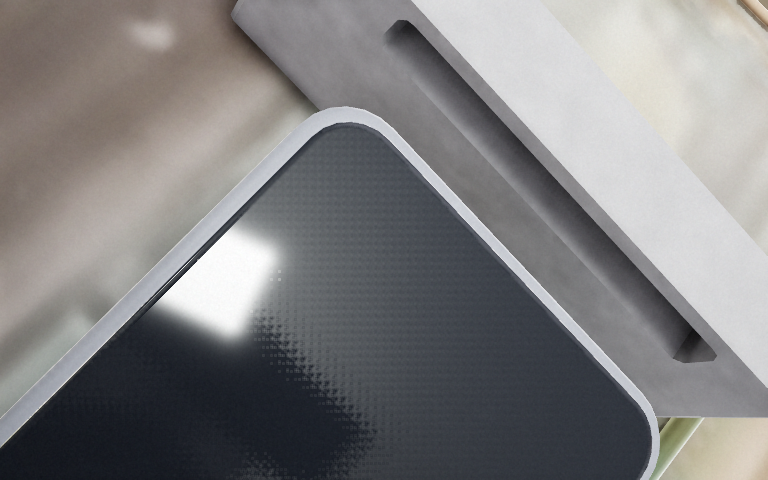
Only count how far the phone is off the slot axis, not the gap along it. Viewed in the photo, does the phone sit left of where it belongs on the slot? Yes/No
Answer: No
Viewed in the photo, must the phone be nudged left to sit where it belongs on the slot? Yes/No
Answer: Yes
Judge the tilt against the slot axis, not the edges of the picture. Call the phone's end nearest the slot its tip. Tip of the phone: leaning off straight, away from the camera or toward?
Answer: Toward
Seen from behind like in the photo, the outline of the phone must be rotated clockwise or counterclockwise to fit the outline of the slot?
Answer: counterclockwise
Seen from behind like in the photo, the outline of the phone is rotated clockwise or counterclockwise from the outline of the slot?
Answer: clockwise
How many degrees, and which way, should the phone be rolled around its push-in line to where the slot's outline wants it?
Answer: 2° counterclockwise.
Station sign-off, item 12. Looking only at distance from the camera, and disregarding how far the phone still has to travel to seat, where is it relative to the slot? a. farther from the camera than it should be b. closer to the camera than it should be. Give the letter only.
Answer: b
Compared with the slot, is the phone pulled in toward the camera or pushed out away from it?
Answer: Pulled in
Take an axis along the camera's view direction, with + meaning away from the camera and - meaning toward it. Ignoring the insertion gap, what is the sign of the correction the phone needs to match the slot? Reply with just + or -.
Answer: +
